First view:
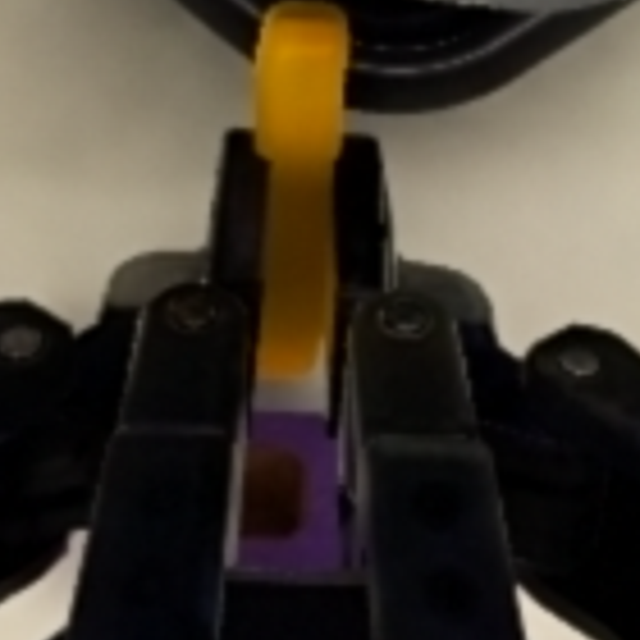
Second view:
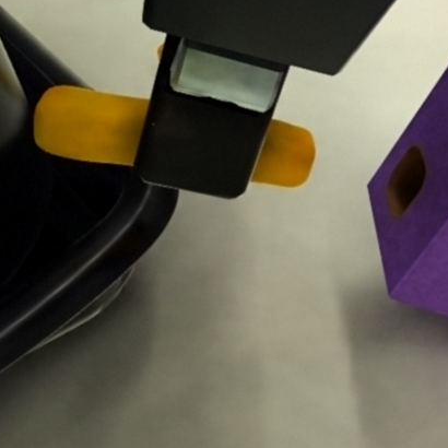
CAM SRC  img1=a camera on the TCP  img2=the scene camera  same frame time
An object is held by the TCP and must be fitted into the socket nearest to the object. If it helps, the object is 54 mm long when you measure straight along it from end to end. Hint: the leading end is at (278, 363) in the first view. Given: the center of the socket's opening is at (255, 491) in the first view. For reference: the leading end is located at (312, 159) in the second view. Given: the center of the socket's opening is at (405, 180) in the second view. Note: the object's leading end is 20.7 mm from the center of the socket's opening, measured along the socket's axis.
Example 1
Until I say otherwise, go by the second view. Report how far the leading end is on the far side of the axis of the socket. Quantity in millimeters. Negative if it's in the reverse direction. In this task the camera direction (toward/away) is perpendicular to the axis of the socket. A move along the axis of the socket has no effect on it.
4.1
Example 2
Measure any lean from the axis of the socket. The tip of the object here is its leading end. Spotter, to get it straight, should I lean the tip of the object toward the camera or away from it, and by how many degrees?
Away from the camera, 8°
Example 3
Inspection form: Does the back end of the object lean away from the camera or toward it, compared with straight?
The back end leans 8° away from the camera.
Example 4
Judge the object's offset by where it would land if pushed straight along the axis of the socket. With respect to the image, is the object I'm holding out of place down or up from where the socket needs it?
down
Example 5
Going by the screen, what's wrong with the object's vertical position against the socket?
It's low
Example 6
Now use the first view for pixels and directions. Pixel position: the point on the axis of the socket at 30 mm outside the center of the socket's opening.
(266, 341)
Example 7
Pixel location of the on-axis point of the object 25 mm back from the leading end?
(291, 202)
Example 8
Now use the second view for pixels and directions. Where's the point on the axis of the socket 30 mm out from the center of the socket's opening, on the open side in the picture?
(282, 132)
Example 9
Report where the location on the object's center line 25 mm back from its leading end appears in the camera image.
(192, 140)
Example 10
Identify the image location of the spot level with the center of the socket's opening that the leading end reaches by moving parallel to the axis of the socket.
(393, 189)
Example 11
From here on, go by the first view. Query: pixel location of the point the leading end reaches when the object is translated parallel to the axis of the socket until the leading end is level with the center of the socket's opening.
(270, 464)
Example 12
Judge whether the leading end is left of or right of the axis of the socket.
Right
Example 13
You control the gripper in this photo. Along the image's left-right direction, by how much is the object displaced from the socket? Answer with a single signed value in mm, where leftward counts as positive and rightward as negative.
-1.9 mm
